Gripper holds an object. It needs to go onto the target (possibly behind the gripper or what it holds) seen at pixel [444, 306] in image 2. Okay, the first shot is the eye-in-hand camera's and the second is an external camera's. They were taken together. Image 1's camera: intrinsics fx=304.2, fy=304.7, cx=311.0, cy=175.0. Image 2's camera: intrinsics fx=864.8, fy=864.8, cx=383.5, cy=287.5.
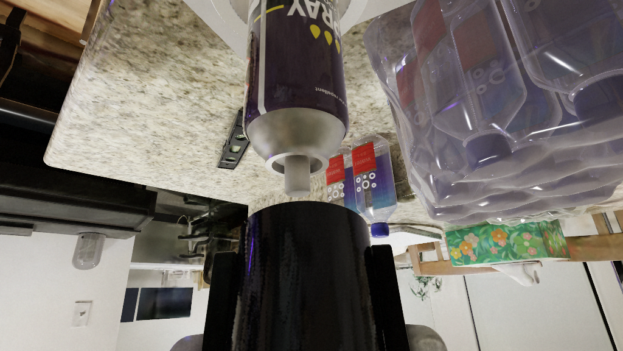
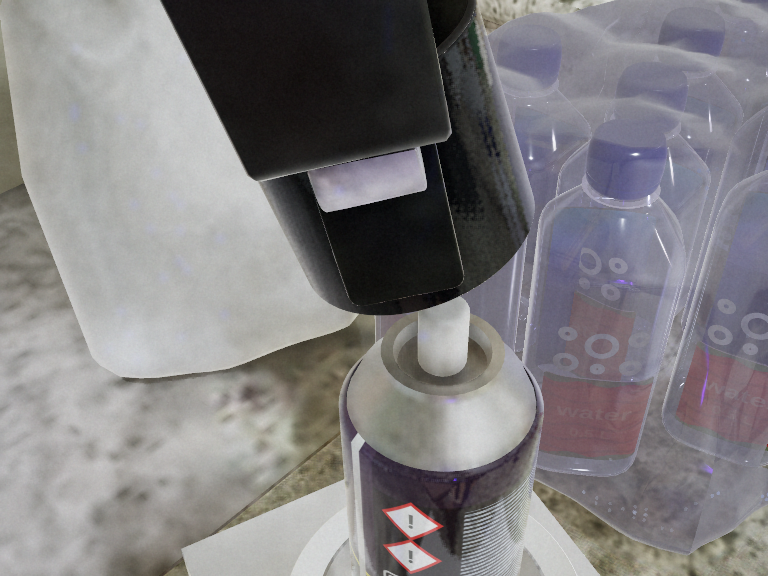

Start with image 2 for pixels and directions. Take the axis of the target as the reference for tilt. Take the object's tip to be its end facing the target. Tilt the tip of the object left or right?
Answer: Left
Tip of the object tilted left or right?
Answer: Right
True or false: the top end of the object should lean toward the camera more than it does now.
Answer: False
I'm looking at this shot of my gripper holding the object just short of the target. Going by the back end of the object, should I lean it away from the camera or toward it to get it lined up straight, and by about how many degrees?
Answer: Away from the camera, 2°
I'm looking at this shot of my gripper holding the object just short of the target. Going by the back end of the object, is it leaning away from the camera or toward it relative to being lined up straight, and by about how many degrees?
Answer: Toward the camera, 2°
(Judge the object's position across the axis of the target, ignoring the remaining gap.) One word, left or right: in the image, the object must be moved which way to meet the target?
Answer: right
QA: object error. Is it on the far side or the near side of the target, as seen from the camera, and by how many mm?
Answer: Far side, 2 mm
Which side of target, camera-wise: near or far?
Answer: Far.
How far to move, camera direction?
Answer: 2 mm toward the camera.
